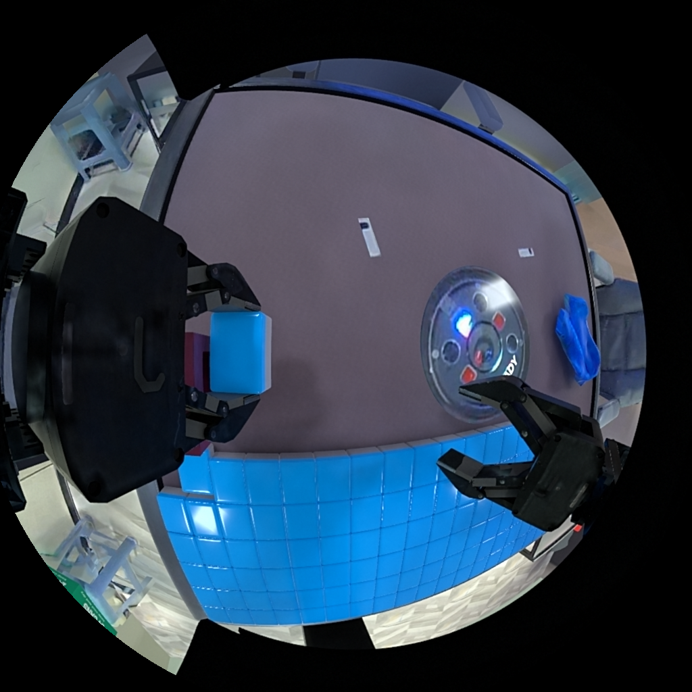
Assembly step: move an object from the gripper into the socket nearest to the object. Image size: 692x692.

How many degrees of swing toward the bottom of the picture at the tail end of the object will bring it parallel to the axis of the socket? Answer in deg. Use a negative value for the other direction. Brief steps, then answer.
Leading end at (217, 352)
30 mm back along its center line: (257, 352)
If it were straight, that would be at (259, 352)
The difference has a component of 1.0 px toward the bottom of the picture
At about 1.47 px/mm, that's 1.0 / 1.47 = 0.7 mm
Its tail end leans asin(0.7 / 30) = 1° that way, so its leading end points toward the top of the picture
Answer: -1
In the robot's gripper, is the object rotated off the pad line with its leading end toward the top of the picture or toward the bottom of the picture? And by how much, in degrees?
0°
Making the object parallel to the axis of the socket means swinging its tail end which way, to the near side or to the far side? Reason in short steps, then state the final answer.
If it were straight, the object would be seen about 75° from end-on
It's seen about 65° from end-on
Its tail end leans 75 - 65 = 10° to the near side, so its leading end points to the far side
Answer: far side
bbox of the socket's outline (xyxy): [202, 351, 216, 431]
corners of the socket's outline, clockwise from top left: (202, 351), (214, 351), (216, 420), (206, 431)
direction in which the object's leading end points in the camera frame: [-1.00, -0.01, -0.06]
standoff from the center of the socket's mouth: 7.0 mm
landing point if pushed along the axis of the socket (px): (208, 352)
